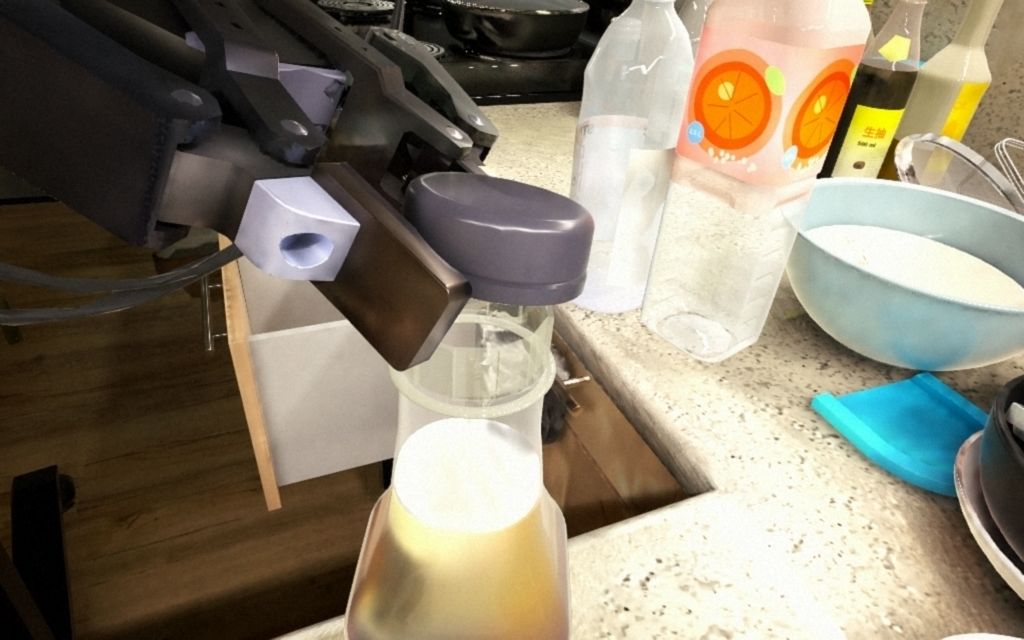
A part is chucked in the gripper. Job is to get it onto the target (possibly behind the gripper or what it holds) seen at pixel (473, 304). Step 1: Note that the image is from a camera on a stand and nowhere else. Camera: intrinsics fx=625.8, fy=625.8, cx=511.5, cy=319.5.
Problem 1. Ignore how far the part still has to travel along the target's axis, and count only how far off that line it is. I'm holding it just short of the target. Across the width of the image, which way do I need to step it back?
To the left.
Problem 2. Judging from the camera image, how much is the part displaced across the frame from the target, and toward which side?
3.1 mm toward the right
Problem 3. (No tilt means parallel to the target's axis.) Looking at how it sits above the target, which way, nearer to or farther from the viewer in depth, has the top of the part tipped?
Away from the viewer
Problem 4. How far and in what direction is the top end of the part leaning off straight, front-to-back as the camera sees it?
10° away from the camera
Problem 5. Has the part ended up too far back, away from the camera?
Yes
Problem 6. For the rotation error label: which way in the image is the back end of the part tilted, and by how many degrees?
Right, 7°
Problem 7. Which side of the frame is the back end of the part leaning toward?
Right
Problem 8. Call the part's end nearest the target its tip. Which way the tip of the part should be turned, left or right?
It should be turned to the right.
